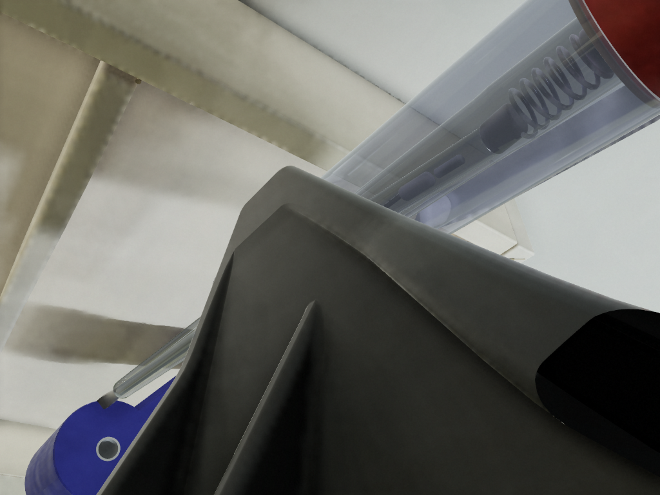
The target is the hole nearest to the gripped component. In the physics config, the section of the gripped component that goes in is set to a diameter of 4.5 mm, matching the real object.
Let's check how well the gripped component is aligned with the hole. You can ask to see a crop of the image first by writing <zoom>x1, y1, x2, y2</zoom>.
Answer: <zoom>10, 315, 190, 495</zoom>
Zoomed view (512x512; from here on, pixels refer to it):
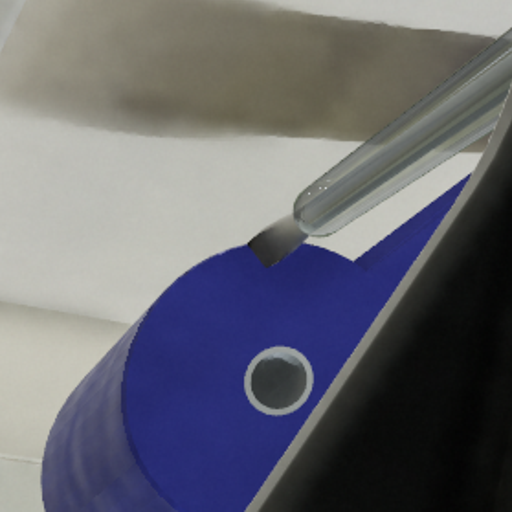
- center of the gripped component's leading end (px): [258, 254]
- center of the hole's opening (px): [279, 380]
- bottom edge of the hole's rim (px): [272, 408]
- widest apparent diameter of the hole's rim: 58 px
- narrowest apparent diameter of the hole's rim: 55 px
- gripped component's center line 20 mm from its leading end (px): [343, 193]
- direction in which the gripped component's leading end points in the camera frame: [-0.61, 0.43, 0.67]
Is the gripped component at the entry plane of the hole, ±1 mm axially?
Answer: no
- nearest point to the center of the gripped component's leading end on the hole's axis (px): [351, 322]
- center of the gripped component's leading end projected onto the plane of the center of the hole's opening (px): [193, 319]
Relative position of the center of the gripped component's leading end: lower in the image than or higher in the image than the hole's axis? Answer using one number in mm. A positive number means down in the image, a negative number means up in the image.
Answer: -4
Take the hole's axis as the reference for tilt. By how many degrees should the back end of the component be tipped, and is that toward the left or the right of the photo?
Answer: 2°, toward the left.
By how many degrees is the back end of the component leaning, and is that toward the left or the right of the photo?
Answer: 2°, toward the right.
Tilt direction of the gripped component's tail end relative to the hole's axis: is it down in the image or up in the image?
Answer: down
